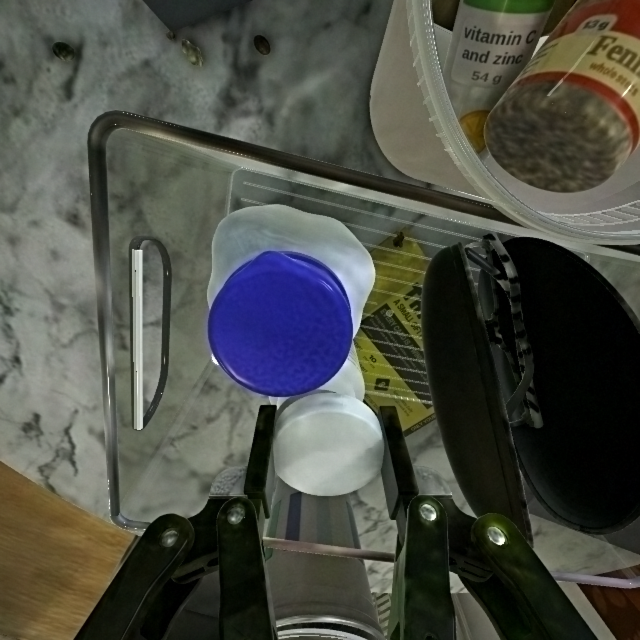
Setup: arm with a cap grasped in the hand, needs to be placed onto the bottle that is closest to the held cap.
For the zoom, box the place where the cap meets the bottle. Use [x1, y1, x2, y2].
[210, 310, 420, 520]
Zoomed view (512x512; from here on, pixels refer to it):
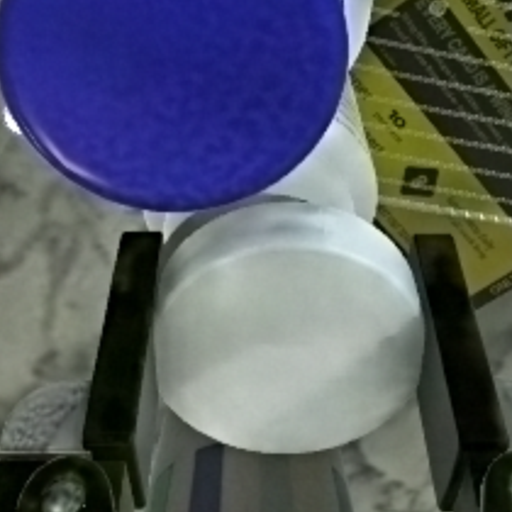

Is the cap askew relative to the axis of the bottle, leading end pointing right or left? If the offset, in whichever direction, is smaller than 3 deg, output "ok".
ok

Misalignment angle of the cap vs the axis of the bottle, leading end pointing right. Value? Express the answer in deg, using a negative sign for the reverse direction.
1

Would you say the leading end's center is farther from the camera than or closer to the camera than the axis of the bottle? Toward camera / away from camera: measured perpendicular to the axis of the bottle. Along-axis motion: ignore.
Closer

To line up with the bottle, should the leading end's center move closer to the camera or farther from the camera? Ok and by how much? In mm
Farther, 3.5 mm
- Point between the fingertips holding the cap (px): (285, 256)
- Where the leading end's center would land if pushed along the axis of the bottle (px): (283, 264)
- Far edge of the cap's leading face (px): (289, 402)
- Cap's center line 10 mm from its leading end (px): (288, 352)
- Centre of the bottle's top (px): (261, 280)

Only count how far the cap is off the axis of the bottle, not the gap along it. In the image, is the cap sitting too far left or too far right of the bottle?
Right

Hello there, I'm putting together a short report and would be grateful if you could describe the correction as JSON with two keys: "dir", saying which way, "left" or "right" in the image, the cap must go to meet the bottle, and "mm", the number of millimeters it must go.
{"dir": "left", "mm": 4.4}
